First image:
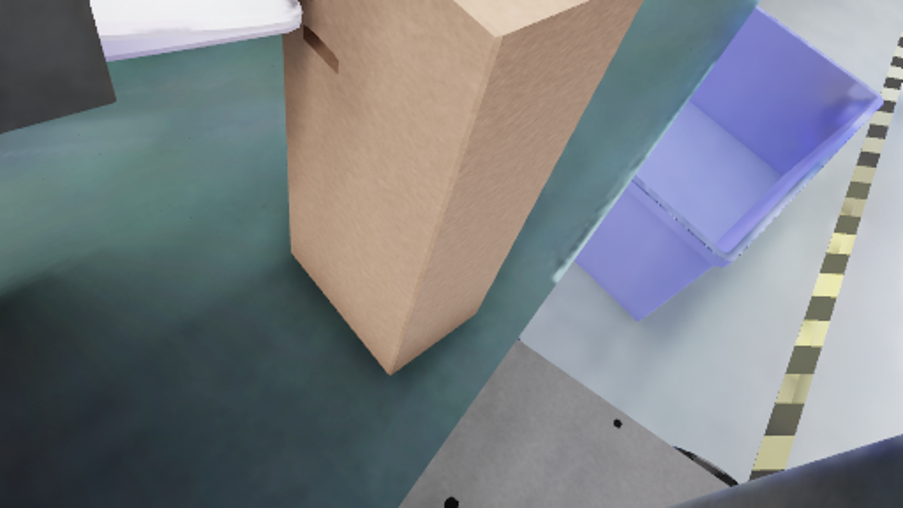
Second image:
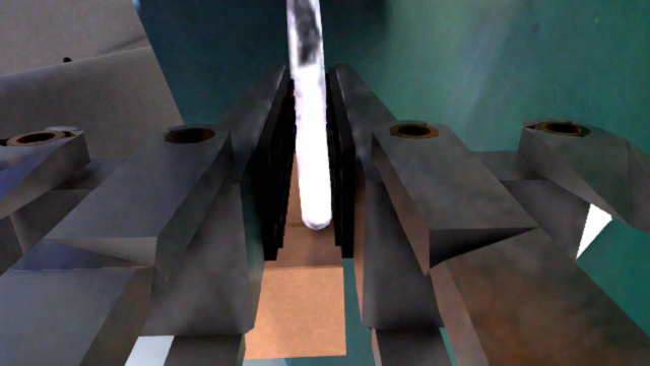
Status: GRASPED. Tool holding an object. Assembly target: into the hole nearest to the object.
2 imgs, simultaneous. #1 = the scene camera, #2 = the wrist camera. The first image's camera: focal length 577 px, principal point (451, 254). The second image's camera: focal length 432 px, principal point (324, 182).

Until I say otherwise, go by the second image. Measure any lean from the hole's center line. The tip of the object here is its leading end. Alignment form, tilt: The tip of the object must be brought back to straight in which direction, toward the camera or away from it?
The tip must be brought back 11° toward the camera.
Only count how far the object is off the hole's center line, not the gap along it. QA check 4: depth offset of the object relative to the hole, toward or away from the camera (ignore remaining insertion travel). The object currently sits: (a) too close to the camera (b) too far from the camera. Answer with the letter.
a
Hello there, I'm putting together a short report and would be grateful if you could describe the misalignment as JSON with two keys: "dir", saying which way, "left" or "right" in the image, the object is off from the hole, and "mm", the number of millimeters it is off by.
{"dir": "right", "mm": 5.2}
